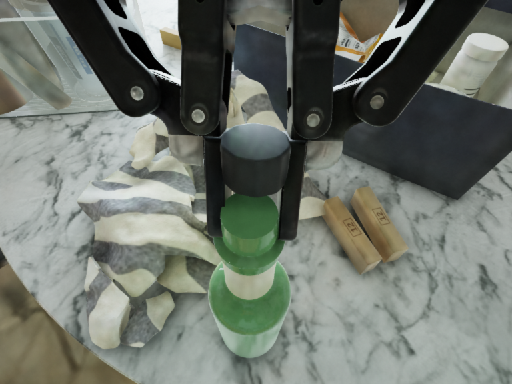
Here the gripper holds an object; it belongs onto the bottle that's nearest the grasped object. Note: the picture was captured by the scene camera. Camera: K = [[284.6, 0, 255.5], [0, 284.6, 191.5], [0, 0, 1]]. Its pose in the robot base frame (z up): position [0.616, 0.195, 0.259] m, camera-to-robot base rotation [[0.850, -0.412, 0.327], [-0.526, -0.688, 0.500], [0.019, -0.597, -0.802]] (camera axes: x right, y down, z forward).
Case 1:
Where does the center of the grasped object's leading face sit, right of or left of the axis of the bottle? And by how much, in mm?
1.6 mm right

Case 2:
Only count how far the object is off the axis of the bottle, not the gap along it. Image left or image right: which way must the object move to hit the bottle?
Image left

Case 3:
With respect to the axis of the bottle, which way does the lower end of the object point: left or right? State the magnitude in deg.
1 degree left

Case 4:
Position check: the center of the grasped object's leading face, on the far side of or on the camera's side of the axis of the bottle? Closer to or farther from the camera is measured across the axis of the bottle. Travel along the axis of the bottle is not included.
far side

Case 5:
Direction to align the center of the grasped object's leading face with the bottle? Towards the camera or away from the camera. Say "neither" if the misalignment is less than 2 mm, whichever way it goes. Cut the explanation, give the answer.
towards

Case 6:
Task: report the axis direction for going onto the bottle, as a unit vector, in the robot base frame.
[0.00, 0.00, -1.00]

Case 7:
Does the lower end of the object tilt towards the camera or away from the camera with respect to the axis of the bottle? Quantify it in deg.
10 degrees towards

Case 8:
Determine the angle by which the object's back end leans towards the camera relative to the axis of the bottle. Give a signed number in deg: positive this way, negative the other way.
-10

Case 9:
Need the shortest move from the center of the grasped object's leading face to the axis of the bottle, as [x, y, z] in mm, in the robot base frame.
[-7.3, -8.8, 0.0]

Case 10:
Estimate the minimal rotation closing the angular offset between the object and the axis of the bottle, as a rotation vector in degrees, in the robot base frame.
[8, -6, 0]

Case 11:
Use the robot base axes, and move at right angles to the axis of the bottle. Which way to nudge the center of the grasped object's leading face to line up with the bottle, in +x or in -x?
-x

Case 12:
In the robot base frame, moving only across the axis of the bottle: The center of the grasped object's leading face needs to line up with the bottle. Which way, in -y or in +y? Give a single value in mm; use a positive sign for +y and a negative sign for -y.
-8.8
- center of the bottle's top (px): [249, 212]
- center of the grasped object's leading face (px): [254, 175]
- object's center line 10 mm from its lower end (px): [255, 152]
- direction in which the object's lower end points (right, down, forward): [-0.04, 0.73, 0.68]
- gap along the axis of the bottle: 6.3 mm
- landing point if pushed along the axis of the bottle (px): [254, 187]
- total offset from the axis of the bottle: 11.4 mm
